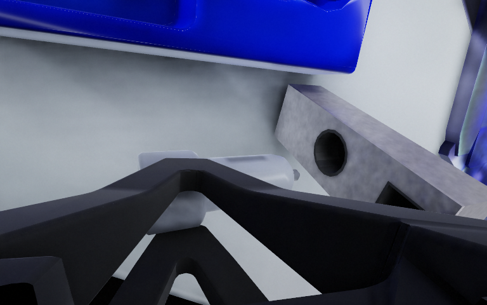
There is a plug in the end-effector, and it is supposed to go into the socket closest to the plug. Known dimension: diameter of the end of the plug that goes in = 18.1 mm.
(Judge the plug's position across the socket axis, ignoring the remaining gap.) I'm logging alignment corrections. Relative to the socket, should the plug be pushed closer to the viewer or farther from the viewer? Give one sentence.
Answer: It should be pushed farther from the viewer.
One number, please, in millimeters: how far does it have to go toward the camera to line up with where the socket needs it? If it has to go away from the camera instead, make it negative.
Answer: -5.2 mm
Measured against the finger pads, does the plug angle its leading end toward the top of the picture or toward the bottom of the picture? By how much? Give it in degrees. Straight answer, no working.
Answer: 2 deg up
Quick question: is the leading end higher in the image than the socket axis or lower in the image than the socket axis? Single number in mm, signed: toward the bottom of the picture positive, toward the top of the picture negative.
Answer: +8.4
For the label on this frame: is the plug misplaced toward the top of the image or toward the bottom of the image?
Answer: Bottom
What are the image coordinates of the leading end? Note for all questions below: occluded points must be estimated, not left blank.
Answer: (298, 174)
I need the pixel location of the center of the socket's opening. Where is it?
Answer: (329, 152)
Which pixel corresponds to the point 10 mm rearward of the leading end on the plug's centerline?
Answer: (277, 176)
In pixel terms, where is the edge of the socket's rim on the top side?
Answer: (327, 132)
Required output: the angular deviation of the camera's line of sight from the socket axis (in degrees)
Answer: 47
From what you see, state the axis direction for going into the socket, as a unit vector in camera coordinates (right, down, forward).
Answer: [0.91, -0.05, 0.42]
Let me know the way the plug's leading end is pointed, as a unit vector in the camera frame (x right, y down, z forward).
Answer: [0.91, -0.05, 0.42]
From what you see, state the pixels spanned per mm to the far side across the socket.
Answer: 1.5
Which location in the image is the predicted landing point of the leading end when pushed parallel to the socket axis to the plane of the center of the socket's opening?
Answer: (339, 170)
